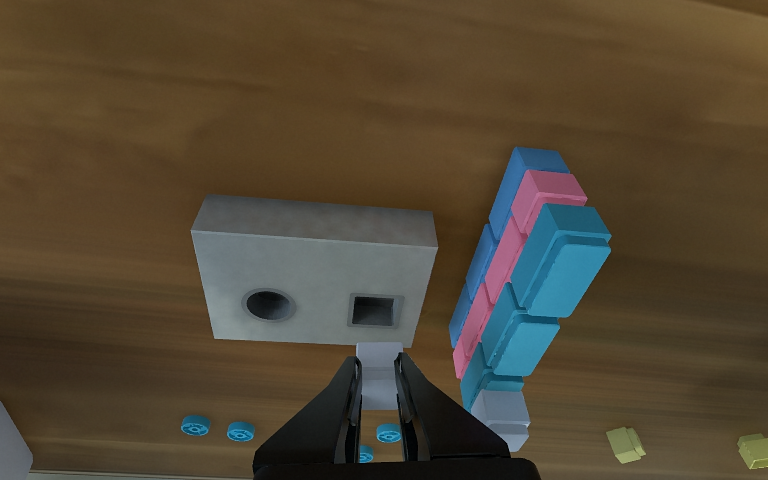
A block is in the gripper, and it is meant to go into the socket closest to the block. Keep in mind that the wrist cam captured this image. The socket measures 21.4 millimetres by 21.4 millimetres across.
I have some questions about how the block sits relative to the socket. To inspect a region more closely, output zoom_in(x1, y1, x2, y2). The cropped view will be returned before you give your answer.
zoom_in(290, 260, 460, 430)
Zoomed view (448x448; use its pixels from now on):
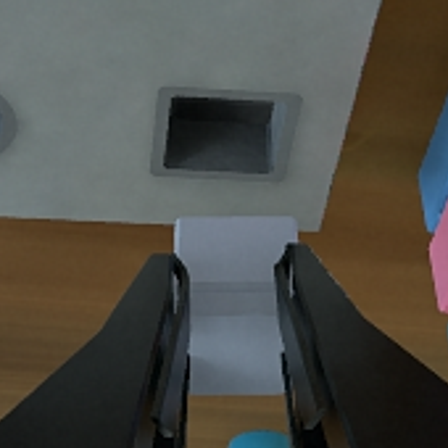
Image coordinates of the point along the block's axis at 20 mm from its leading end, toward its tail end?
x=237, y=352
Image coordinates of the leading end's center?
x=235, y=261
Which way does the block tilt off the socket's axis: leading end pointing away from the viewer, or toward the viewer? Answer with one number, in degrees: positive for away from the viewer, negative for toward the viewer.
14.2
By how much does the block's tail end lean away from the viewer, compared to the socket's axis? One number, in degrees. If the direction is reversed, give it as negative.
-14.2
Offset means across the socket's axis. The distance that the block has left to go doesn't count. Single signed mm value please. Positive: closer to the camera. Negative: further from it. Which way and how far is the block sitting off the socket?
1.7
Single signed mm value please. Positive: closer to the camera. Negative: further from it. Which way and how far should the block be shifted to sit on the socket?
-1.7
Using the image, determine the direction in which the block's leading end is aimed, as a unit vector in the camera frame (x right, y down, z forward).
[-0.03, -0.46, 0.89]
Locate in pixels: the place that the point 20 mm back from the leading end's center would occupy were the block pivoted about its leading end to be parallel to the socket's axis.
x=237, y=372
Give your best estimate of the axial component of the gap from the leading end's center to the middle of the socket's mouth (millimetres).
28.4 mm
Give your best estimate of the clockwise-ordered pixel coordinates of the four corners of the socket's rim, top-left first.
x=171, y=95, x=288, y=102, x=272, y=174, x=162, y=168
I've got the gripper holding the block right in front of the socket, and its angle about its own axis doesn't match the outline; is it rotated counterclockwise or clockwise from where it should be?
It's rotated 5.5° counterclockwise from where it should be.
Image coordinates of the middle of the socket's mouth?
x=223, y=136
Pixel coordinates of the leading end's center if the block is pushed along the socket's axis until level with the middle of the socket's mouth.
x=232, y=130
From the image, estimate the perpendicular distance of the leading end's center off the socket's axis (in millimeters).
2.3 mm
